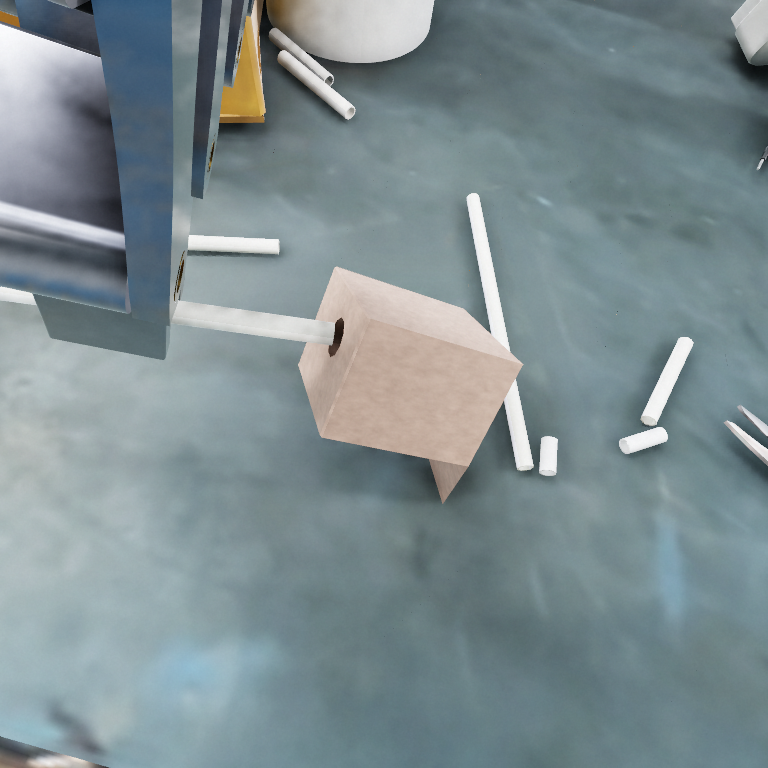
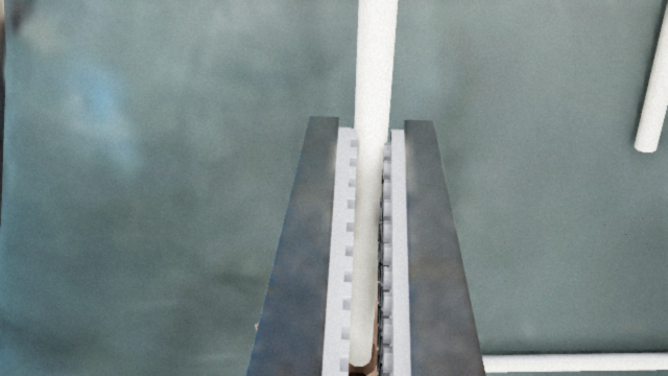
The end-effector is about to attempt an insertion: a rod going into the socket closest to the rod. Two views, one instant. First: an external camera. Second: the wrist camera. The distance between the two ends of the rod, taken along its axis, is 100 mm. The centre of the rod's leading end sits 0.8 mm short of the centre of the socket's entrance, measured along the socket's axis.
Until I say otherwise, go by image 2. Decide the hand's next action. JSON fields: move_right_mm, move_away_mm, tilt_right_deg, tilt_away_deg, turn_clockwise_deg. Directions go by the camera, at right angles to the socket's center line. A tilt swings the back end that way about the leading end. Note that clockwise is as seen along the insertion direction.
{"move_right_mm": -0.5, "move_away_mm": 0.3, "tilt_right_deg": -2, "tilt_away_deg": -16, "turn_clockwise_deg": 0}
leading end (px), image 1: (333, 334)
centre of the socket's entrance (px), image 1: (336, 337)
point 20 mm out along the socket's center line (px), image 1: (252, 314)
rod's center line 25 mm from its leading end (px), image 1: (224, 318)
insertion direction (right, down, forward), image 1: [0.89, 0.22, 0.40]
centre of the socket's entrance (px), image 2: (356, 356)
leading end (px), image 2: (358, 356)
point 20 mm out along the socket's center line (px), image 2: (356, 317)
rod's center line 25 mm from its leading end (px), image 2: (363, 274)
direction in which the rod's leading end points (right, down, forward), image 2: [-0.01, 0.78, 0.63]
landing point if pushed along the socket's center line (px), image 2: (358, 357)
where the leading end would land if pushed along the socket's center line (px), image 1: (336, 335)
